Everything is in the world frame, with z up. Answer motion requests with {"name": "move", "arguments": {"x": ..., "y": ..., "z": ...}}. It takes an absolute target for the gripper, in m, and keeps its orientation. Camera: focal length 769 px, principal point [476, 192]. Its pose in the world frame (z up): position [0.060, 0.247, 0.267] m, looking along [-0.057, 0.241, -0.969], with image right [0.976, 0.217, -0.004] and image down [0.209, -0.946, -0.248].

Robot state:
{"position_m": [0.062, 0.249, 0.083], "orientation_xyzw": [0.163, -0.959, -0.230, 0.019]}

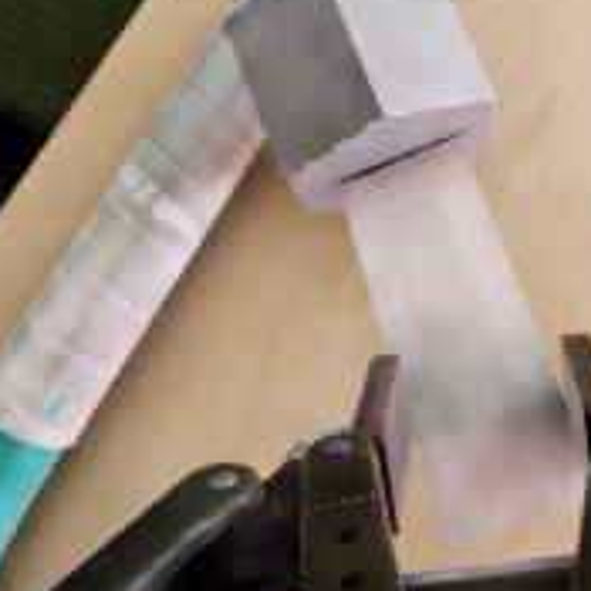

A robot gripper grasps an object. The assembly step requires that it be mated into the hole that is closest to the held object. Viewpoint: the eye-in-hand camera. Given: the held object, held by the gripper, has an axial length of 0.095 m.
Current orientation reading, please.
[0.163, -0.959, -0.230, 0.019]
